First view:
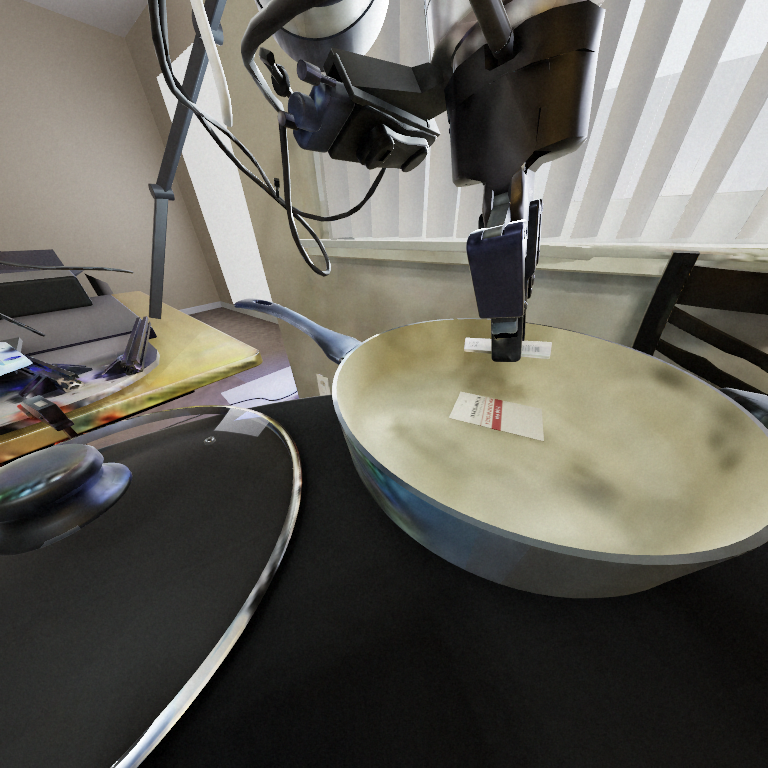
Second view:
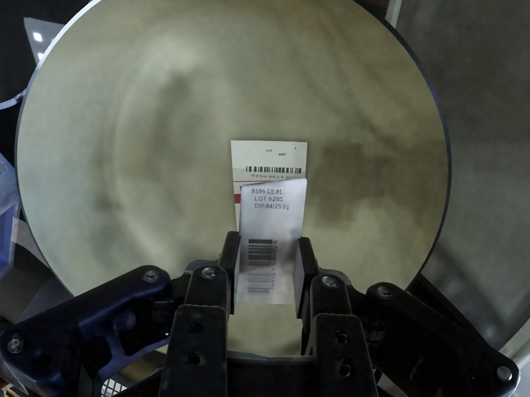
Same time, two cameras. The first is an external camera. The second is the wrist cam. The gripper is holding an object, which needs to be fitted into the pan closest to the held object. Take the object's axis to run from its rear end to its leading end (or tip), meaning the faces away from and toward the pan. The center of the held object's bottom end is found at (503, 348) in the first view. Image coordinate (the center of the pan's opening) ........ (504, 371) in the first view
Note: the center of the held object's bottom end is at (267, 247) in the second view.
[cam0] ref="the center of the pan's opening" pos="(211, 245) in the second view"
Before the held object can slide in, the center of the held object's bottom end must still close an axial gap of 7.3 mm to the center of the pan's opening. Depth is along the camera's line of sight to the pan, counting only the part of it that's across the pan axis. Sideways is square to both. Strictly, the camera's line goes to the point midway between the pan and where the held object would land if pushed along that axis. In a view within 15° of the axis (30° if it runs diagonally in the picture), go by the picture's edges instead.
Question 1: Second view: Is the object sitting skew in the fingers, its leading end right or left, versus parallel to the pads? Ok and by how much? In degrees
Hard to tell from this view: probably between 17 degrees left and 24 degrees right. I'd look again from closer, or from another side.
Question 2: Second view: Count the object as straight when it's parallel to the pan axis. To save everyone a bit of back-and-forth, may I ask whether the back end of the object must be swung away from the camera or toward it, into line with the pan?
Away
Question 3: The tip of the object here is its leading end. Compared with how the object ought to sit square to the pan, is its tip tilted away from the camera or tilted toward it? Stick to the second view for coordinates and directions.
Away from the camera
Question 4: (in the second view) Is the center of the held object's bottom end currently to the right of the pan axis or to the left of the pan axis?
right
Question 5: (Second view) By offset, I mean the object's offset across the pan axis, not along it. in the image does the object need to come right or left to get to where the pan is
left
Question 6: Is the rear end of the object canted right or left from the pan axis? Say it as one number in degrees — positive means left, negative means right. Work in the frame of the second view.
1
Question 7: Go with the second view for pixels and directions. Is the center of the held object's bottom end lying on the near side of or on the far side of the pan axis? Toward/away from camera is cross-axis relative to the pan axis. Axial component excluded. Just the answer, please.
near side
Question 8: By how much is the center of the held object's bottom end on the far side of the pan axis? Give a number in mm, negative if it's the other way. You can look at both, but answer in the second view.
-7.8
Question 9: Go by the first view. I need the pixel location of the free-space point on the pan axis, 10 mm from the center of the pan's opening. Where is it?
(507, 360)
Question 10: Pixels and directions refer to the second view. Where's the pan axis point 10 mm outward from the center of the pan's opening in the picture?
(209, 257)
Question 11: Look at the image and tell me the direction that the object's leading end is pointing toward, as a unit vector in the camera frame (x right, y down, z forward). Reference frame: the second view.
[-0.02, -0.35, 0.94]
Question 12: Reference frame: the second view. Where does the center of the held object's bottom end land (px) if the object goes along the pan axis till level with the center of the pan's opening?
(266, 238)
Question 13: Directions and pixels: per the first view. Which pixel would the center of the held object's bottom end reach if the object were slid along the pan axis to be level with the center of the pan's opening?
(501, 356)
